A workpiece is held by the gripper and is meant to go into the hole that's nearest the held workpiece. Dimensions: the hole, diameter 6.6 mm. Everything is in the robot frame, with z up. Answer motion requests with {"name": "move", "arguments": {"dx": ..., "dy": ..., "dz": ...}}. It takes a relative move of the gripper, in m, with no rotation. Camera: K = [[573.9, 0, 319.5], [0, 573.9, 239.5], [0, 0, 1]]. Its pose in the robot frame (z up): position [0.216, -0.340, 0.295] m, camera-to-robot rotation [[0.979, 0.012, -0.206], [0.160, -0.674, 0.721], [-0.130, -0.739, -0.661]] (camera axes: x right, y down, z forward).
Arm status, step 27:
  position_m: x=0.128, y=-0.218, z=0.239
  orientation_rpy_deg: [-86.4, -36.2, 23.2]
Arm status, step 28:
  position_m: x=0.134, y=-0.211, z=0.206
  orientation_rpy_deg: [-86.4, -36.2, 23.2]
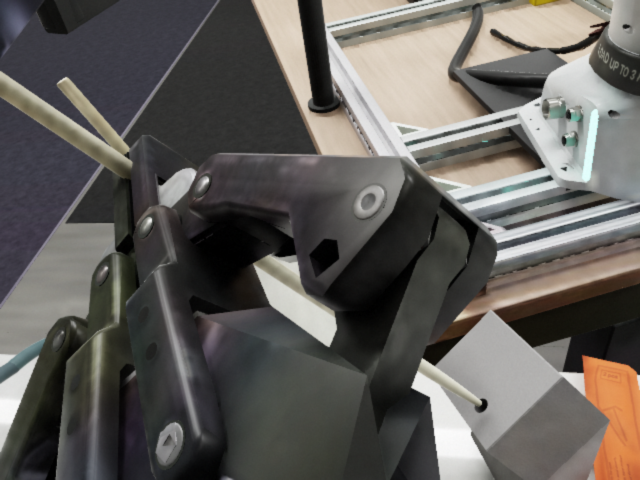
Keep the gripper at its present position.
{"name": "move", "arguments": {"dx": 0.000, "dy": 0.000, "dz": 0.000}}
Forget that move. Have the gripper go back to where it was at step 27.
{"name": "move", "arguments": {"dx": -0.006, "dy": -0.007, "dz": 0.033}}
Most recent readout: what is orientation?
[-86.4, -36.2, 23.2]
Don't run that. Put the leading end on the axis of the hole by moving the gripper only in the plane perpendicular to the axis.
{"name": "move", "arguments": {"dx": -0.002, "dy": 0.003, "dz": -0.002}}
